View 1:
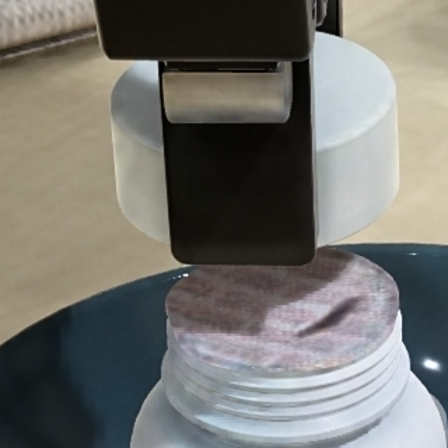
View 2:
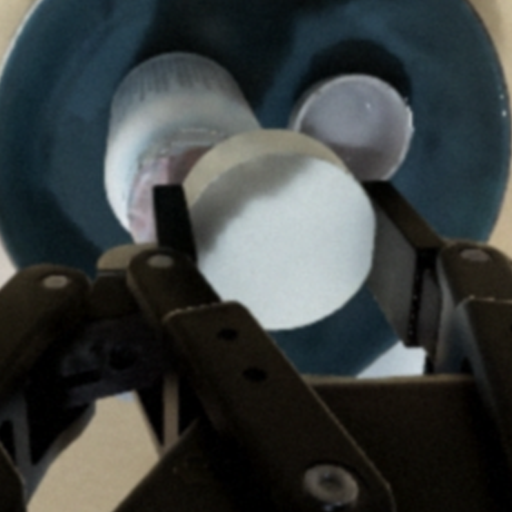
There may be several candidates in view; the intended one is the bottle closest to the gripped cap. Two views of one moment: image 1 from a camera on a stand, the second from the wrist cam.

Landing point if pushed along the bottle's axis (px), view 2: [258, 195]
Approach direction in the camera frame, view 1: [0.03, 0.81, 0.59]
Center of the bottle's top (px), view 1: [281, 303]
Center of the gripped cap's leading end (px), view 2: [266, 214]
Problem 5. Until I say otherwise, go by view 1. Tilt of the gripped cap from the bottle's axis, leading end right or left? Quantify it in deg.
Right, 1°
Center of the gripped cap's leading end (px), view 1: [258, 185]
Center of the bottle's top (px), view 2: [197, 213]
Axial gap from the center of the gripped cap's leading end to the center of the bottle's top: 11.7 mm
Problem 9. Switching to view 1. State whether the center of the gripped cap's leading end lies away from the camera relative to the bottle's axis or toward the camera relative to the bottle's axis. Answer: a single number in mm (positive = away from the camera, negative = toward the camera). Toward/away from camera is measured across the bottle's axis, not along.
16.1
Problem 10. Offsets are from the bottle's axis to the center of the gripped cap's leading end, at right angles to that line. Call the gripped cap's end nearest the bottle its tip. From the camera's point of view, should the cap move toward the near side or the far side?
Toward the near side.
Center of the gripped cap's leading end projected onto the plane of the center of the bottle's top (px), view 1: [260, 249]
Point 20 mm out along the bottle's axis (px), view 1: [277, 189]
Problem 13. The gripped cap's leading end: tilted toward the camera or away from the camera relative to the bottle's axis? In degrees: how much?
0°
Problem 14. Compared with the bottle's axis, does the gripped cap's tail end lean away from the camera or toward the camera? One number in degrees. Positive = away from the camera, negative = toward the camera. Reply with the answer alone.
0
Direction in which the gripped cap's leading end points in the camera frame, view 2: [0.00, -0.30, 0.95]
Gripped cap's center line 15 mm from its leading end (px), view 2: [278, 241]
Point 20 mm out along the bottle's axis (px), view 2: [205, 249]
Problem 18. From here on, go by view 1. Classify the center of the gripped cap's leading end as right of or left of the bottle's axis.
Left
